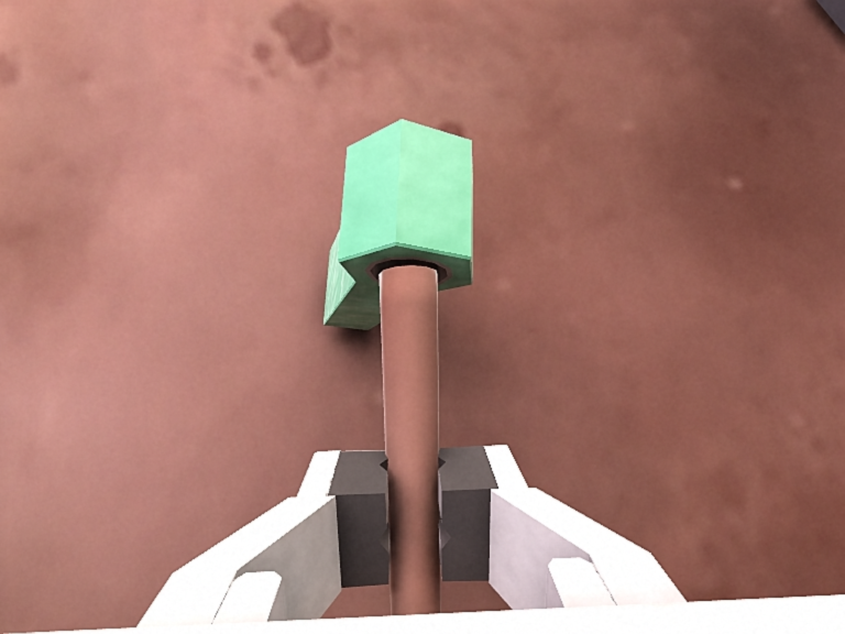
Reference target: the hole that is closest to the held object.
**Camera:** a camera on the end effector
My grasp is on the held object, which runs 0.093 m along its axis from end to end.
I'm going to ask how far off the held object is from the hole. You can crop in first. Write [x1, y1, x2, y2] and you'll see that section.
[200, 230, 530, 560]
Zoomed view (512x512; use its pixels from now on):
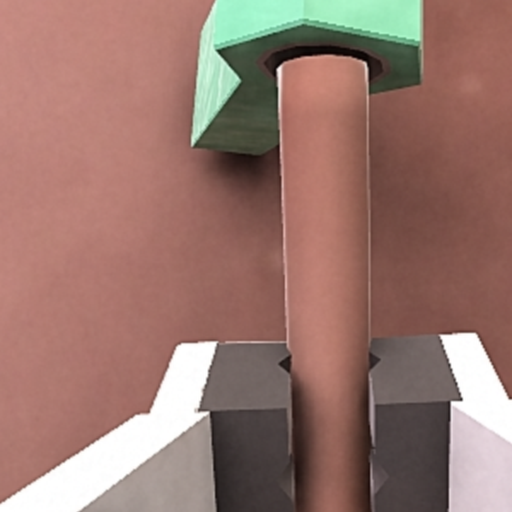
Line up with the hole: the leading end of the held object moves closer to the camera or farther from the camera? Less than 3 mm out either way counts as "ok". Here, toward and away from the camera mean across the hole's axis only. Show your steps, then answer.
Leading end at (322, 68), hole at (324, 68)
Gap along the axis ≈ 2.7 mm
Pushed straight in, it lands at (323, 49)
Its miss has a component of 19.3 px closer to the camera
Scale that way ≈ 2.57 px/mm
Offset = 19.3 / 2.57 = 7.5 mm
So: Farther
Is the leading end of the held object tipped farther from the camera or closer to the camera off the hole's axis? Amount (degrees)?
Closer, 4°
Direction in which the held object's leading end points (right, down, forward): [-0.03, -0.98, 0.17]
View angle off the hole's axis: 70°
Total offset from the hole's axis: 7.5 mm
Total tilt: 6°
